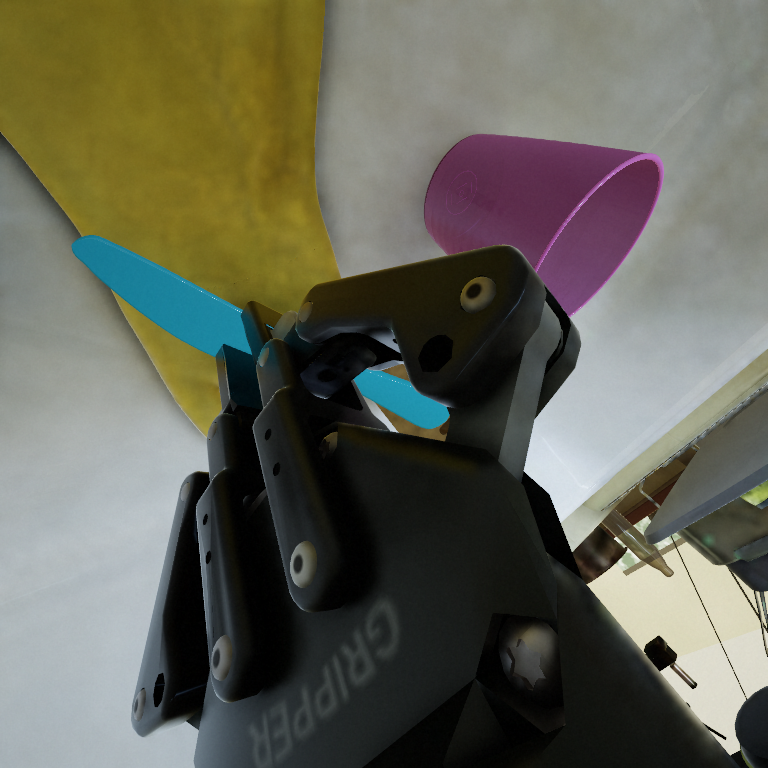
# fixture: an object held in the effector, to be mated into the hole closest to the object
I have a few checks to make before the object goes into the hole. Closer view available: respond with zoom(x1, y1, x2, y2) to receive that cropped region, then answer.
zoom(300, 320, 490, 510)
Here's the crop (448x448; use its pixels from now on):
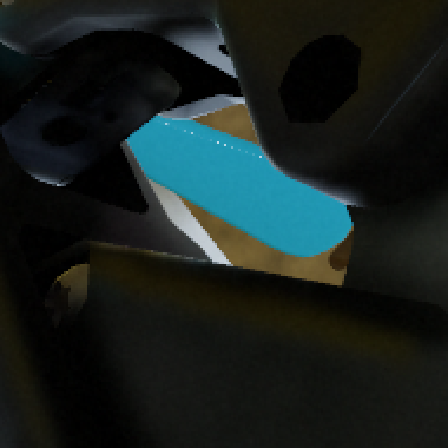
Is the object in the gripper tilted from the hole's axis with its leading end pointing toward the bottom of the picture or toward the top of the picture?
Down
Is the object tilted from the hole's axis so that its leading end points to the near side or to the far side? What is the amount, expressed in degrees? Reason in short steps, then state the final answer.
If it were straight, the object would be seen about 25° from end-on
It's seen about 42° from end-on
Its back end leans 42 - 25 = 17° to the far side, so its leading end points to the near side
Answer: Near side, 17 degrees
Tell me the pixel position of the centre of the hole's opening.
[363, 236]
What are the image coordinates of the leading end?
[341, 231]
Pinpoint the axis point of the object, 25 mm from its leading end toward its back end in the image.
[276, 201]
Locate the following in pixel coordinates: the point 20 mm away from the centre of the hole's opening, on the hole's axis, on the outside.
[331, 228]
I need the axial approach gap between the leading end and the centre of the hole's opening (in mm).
14.9 mm
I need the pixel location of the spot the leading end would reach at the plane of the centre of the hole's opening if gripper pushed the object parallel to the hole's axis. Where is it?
[364, 237]
